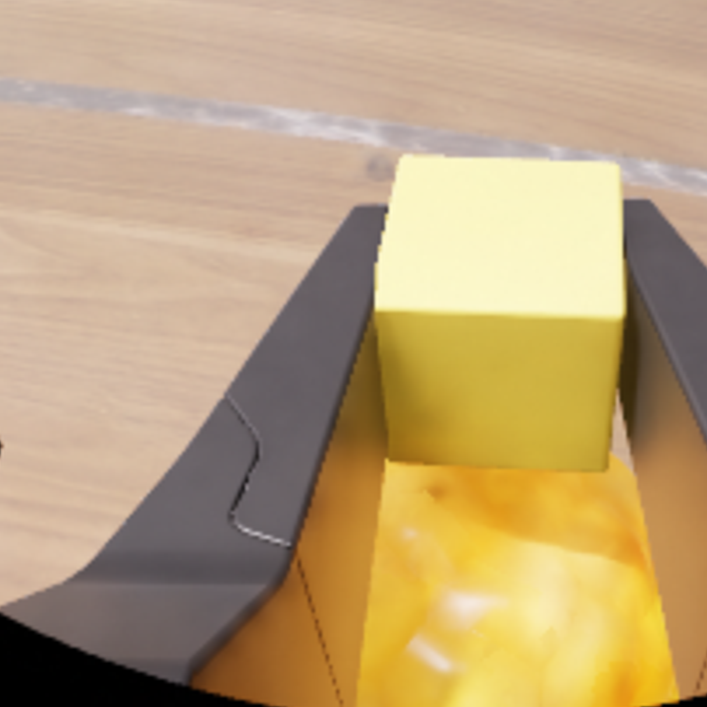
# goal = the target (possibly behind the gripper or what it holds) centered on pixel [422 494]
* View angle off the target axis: 42°
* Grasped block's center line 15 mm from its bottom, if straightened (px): (518, 287)
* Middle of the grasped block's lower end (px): (503, 388)

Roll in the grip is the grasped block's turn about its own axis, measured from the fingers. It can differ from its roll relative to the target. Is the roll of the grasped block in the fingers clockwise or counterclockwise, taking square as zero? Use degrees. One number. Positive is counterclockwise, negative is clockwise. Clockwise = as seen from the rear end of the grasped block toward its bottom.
-5
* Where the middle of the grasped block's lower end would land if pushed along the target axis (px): (494, 451)

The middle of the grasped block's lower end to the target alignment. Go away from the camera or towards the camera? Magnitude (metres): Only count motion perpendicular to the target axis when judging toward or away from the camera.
0.009 m towards
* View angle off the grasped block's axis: 42°
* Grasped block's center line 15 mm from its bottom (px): (503, 295)

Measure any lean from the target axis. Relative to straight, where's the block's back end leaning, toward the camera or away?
It's leaning toward the camera.

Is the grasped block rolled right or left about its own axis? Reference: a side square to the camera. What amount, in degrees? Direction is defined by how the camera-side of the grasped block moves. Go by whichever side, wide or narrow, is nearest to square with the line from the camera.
4° left

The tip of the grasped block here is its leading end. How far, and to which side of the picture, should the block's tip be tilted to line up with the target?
6° to the left

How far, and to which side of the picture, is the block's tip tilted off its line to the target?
6° to the right
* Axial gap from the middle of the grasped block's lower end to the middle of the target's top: 0.011 m
